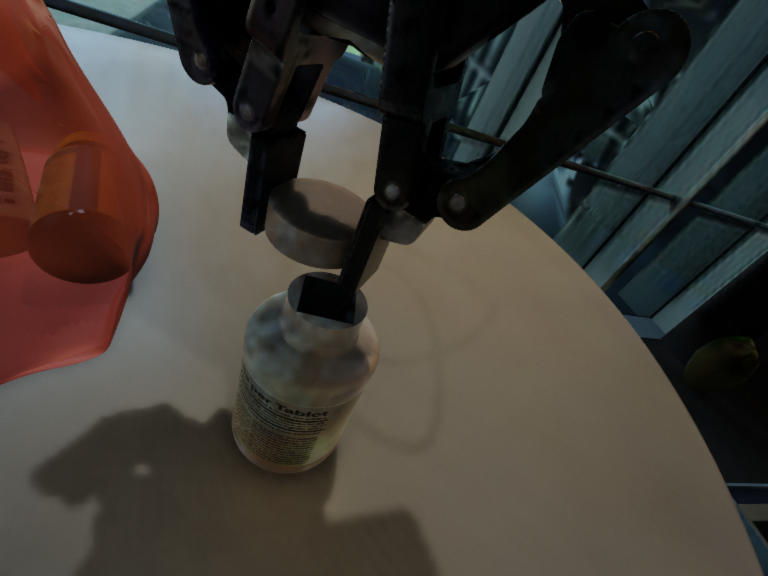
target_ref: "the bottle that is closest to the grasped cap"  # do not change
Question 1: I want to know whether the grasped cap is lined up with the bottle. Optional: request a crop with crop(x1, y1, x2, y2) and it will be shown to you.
crop(230, 170, 430, 370)
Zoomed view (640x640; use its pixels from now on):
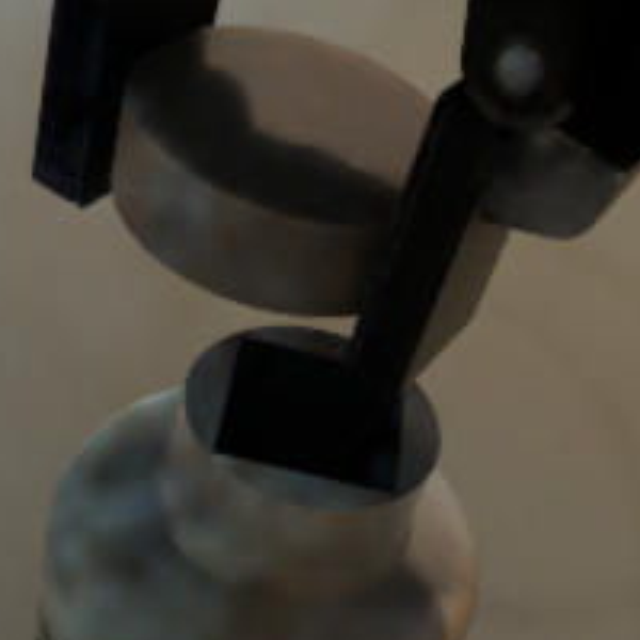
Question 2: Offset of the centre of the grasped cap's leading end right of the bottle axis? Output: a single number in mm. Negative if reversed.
-11
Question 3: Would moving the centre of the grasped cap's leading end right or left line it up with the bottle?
Right
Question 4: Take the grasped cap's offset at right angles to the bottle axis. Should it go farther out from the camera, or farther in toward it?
Farther in toward the camera, 17 mm.
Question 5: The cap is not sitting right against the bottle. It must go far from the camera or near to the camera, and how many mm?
Near to the camera, by 17 mm.
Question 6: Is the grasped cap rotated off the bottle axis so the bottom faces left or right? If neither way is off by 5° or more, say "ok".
ok
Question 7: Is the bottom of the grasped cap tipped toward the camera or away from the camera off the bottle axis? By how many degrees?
Away, 1.8°
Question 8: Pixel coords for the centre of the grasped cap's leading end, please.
[280, 206]
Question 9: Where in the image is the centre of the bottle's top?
[316, 411]
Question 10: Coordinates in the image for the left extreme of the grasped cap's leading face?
[118, 155]
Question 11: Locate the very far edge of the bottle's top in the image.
[335, 332]
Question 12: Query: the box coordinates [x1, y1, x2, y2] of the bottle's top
[182, 324, 440, 510]
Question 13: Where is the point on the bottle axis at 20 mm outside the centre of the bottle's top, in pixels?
[359, 280]
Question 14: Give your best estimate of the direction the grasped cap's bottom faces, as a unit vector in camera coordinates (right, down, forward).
[-0.33, 0.70, 0.63]
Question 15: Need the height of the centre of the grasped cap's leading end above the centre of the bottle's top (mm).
15 mm
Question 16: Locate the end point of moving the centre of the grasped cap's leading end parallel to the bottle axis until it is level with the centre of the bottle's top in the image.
[255, 302]
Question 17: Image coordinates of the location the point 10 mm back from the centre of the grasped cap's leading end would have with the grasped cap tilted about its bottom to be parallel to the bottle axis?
[299, 136]
